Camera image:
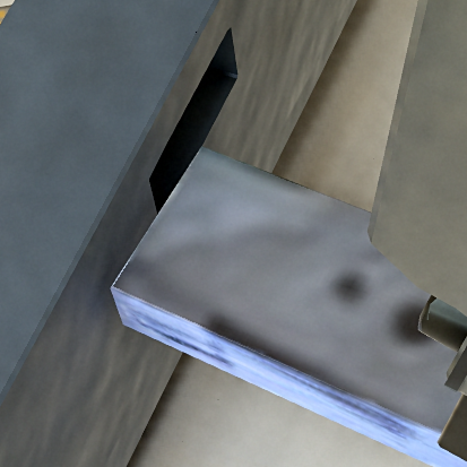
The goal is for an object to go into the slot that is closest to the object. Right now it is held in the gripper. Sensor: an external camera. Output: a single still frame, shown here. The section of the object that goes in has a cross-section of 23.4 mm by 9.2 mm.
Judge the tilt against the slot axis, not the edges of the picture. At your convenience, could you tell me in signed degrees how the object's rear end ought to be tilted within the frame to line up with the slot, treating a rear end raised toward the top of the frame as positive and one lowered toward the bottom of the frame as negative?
+3°
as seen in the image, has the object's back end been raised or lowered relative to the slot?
it's been lowered.
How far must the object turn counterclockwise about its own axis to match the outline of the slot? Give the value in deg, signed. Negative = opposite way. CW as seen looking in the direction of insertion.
2
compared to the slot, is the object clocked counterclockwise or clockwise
clockwise
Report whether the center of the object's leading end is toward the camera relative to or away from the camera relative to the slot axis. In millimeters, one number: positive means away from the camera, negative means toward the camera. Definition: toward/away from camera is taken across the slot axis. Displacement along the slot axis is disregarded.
-6.9
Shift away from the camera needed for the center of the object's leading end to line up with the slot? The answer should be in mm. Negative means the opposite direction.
6.9
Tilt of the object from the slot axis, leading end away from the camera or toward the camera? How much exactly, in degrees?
6 degrees away
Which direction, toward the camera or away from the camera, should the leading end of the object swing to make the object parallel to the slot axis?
Toward
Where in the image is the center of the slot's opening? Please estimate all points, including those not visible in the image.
(195, 124)
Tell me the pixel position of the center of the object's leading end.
(160, 233)
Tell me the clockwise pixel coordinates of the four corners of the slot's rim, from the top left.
(231, 22), (237, 77), (160, 226), (148, 178)
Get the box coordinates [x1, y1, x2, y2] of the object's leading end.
[104, 142, 211, 324]
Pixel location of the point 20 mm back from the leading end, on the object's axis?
(303, 289)
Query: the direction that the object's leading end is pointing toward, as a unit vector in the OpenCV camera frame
[-0.84, -0.39, 0.38]
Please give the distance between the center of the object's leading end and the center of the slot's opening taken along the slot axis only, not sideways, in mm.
2.2
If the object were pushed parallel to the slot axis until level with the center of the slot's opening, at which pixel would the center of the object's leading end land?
(145, 228)
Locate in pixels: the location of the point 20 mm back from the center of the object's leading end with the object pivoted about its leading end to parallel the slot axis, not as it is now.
(310, 282)
